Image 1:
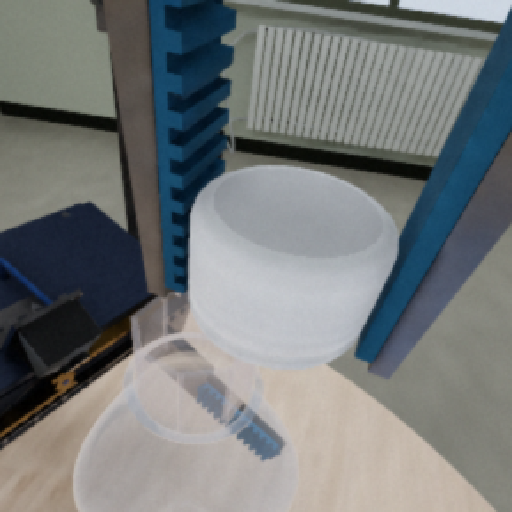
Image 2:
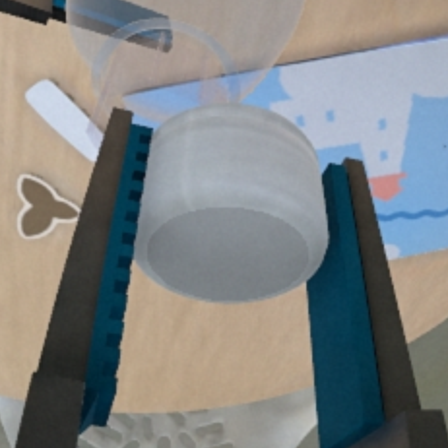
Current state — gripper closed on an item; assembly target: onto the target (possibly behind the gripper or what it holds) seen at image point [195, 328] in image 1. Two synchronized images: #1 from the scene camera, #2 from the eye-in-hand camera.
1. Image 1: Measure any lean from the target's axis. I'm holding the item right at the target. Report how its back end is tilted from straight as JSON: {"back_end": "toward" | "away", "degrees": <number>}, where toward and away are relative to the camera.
{"back_end": "toward", "degrees": 3}
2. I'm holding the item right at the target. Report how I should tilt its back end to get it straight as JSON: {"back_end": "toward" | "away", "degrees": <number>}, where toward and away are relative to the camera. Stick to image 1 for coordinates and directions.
{"back_end": "away", "degrees": 3}
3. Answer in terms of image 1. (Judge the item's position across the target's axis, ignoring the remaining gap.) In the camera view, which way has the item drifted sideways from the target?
To the right
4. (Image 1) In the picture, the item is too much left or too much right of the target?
Too much right
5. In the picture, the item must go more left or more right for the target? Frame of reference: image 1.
More left
